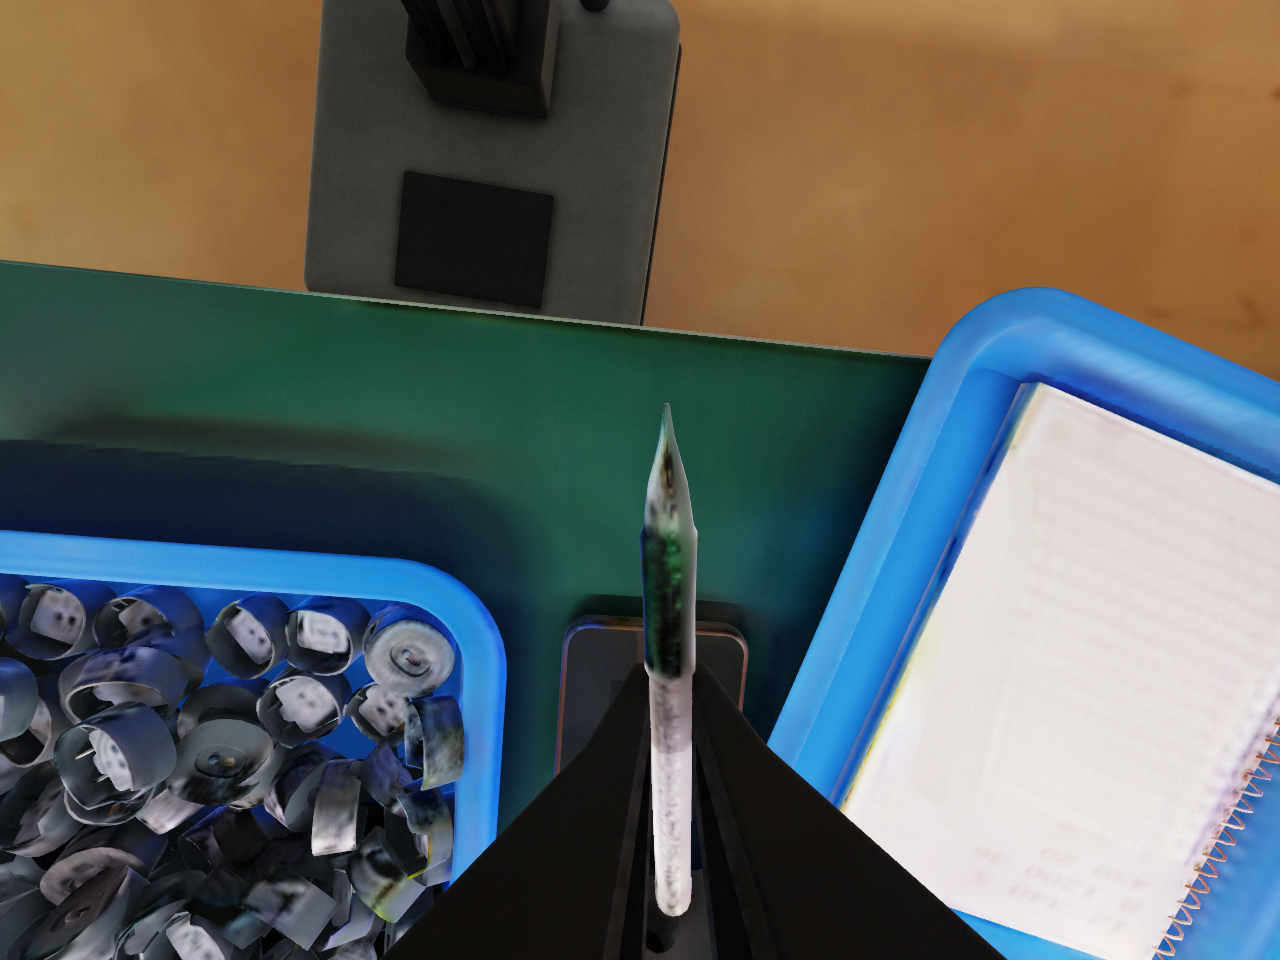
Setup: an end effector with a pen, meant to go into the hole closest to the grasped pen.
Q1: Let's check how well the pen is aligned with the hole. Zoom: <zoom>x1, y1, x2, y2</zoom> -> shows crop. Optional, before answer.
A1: <zoom>570, 760, 770, 960</zoom>
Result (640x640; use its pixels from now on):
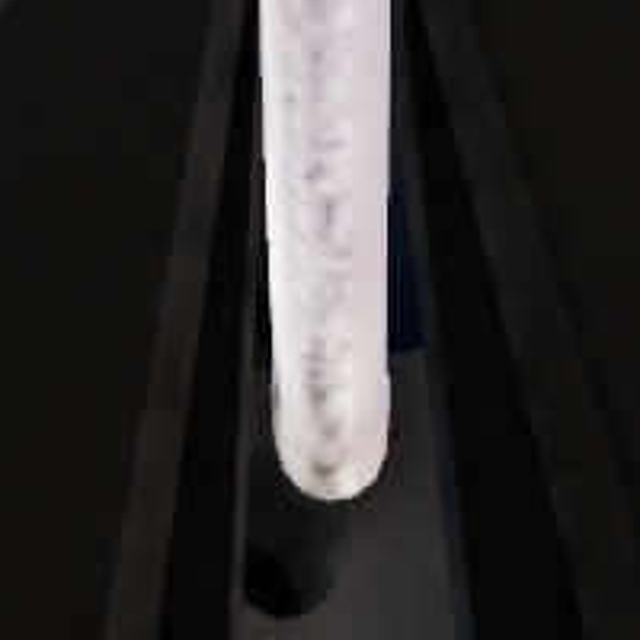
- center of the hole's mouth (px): [282, 528]
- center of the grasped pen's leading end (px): [330, 443]
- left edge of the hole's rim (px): [214, 526]
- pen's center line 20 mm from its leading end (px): [329, 297]
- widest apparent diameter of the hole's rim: 173 px
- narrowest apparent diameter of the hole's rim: 133 px
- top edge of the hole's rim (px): [280, 443]
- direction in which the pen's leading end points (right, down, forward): [0.03, 0.90, 0.44]
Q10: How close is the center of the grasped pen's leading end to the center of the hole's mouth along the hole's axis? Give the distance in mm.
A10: Hard to tell when looking along the axis: roughly 0 to 14 mm. A look from the side would settle it.
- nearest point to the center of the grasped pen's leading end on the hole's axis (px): [295, 498]
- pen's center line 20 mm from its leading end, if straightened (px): [366, 365]
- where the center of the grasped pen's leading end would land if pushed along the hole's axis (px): [316, 475]
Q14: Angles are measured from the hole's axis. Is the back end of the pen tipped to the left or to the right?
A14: left
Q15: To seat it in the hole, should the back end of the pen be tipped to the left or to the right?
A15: right
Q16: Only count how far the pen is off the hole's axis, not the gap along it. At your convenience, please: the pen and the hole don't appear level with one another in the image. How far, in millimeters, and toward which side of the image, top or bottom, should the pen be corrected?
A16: Toward the bottom, 3.5 mm
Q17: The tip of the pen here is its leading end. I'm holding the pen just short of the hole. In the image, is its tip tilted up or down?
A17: Down
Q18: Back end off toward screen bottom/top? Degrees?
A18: Toward screen top, 12°
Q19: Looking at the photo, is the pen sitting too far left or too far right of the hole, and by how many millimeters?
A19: Too far right, 2.9 mm
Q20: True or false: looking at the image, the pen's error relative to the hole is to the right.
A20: True
